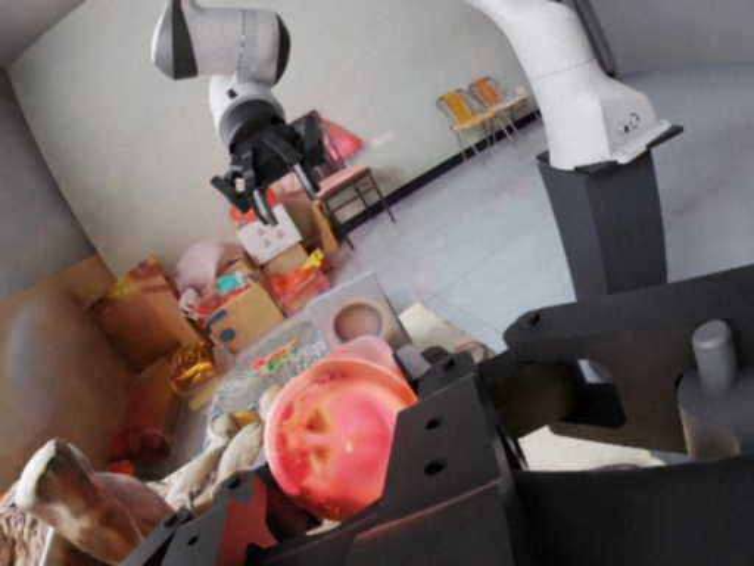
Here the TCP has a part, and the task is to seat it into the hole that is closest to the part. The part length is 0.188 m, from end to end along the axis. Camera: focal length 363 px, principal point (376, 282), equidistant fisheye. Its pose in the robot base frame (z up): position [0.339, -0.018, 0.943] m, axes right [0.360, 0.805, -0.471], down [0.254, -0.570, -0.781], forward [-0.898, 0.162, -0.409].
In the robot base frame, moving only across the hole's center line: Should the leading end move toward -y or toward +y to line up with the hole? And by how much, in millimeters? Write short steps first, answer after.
Move to the right ≈ -6.1 mm, along [0.29, 0.82, -0.50]
Move toward the bottom of the picture ≈ -22.1 mm, along [0.19, -0.56, -0.81]
y: -6.1 × 0.82 + -22.1 × -0.56 = 7.4 mm
Answer: +y, 7.4 mm

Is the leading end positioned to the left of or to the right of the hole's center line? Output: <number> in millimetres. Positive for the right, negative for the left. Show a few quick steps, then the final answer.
Leading end at (368, 360), hole at (358, 328)
Gap along the axis ≈ 10.0 mm
Pushed straight in, it lands at (367, 357)
Its miss has a component of 8.2 px to the right
Scale that way ≈ 1.35 px/mm
Offset = 8.2 / 1.35 = 6.1 mm
Answer: +6.1

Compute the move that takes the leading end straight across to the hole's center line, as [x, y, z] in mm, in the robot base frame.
[-6.0, 7.3, 20.8]

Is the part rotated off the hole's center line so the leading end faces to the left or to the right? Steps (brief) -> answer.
Leading end at (368, 360)
50 mm back along its center line: (366, 368)
If it were straight, that would be at (372, 384)
The difference has a component of 6.1 px to the left
At about 1.71 px/mm, that's 6.1 / 1.71 = 3.6 mm
Its tail end leans asin(3.6 / 50) = 4° that way, so its leading end points to the right
Answer: Right

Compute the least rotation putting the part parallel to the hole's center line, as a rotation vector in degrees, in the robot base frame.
[2, 11, -2]

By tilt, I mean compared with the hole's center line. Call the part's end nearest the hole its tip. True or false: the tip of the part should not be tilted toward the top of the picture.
False

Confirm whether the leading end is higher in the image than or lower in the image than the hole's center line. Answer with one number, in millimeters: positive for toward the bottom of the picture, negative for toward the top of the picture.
+22.1

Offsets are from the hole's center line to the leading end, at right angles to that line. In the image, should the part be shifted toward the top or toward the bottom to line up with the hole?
Toward the top
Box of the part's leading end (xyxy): [342, 335, 393, 385]
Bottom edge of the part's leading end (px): (368, 386)
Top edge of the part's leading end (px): (368, 335)
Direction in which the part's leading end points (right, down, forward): [0.00, 0.12, 0.99]
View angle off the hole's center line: 11 degrees
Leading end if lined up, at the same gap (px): (359, 331)
